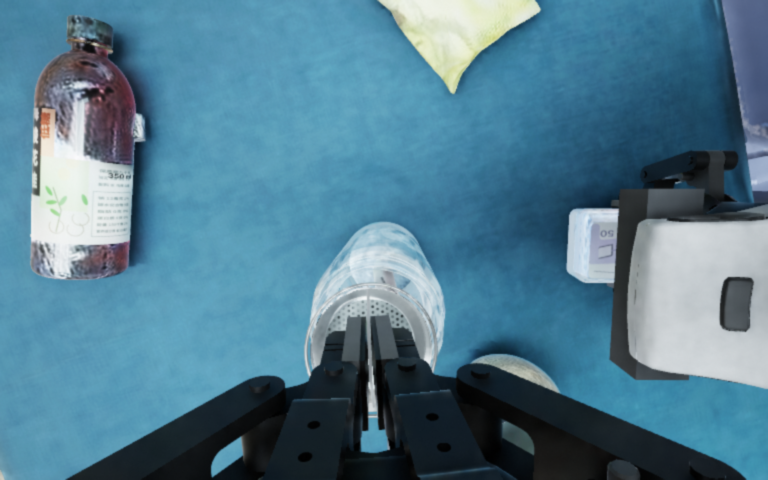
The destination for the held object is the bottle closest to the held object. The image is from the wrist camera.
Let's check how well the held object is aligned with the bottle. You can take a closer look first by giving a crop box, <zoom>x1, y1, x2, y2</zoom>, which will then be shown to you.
<zoom>250, 230, 490, 470</zoom>
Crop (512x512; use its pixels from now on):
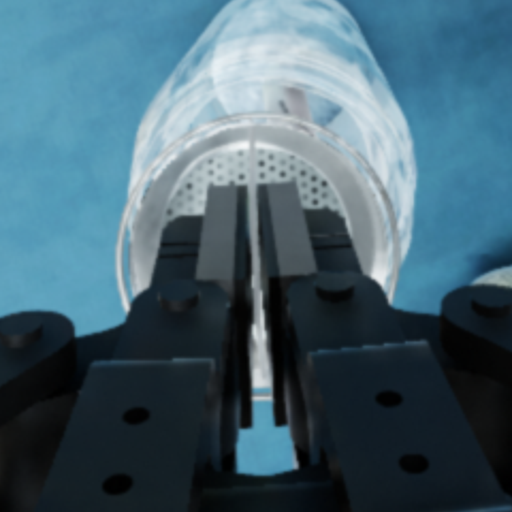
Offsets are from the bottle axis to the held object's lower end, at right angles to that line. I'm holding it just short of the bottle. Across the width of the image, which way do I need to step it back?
To the right.
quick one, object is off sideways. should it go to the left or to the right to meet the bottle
to the right
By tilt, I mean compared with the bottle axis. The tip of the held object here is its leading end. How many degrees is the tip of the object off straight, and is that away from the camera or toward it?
11°, away from the camera
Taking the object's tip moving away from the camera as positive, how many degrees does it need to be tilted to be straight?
-11°
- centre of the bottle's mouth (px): (270, 212)
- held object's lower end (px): (255, 242)
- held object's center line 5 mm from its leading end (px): (256, 246)
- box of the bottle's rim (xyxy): [140, 84, 400, 335]
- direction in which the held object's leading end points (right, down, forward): [-0.10, 0.07, 0.99]
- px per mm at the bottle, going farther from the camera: 4.7
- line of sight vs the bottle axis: 18 degrees
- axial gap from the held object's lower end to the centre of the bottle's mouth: 12.8 mm
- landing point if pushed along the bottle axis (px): (257, 220)
